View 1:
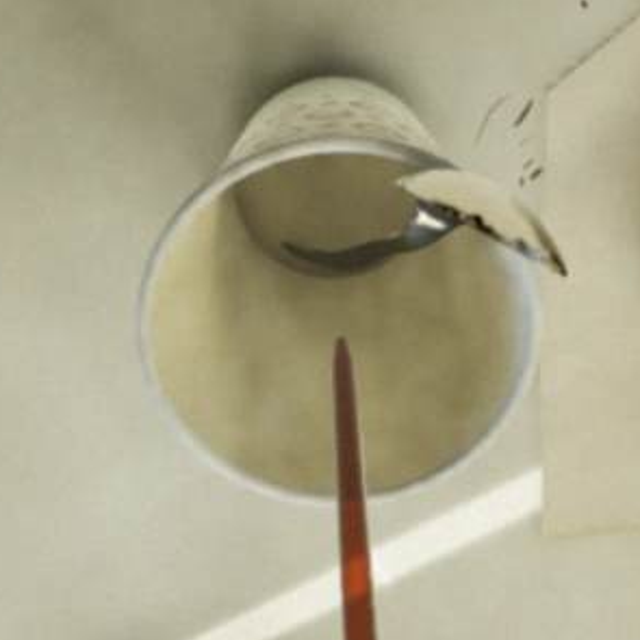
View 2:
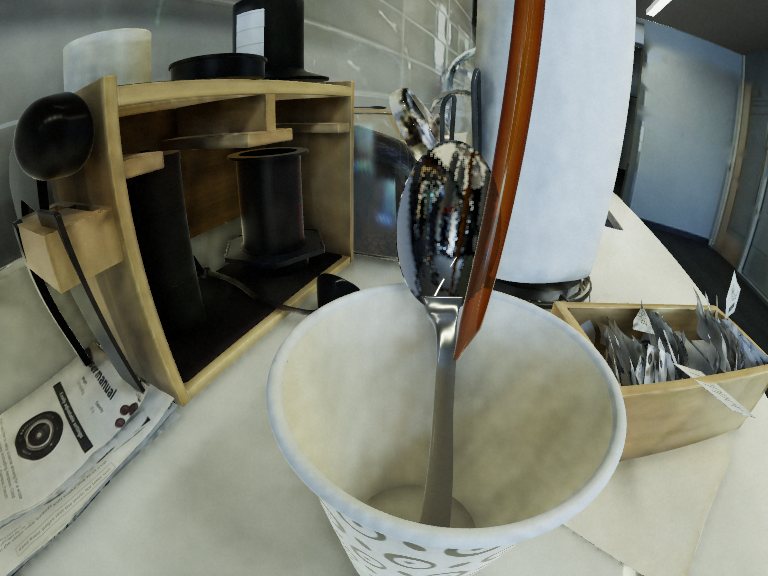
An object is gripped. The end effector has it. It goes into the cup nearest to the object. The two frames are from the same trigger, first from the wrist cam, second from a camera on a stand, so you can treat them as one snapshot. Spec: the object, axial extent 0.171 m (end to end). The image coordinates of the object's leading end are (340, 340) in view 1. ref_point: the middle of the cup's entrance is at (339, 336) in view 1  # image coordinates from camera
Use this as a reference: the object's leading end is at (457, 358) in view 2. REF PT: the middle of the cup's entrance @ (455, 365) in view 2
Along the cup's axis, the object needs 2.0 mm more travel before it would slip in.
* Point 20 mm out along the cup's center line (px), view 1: (340, 377)
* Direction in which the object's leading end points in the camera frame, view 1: [0.01, -0.51, 0.86]
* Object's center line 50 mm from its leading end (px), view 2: (506, 140)
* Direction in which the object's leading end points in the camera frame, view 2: [-0.08, 0.85, 0.51]
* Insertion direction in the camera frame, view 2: [-0.03, 0.88, 0.48]
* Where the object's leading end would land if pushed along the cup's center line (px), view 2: (456, 364)
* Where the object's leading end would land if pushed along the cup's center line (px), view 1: (340, 336)
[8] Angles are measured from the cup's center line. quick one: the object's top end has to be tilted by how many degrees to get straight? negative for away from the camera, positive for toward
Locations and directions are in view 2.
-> -2°
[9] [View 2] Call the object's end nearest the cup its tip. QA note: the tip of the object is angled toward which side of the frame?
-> Left
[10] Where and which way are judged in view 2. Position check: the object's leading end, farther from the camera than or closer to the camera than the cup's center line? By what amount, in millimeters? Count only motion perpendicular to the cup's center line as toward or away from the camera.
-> 0 mm
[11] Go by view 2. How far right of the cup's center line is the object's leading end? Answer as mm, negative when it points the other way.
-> 0
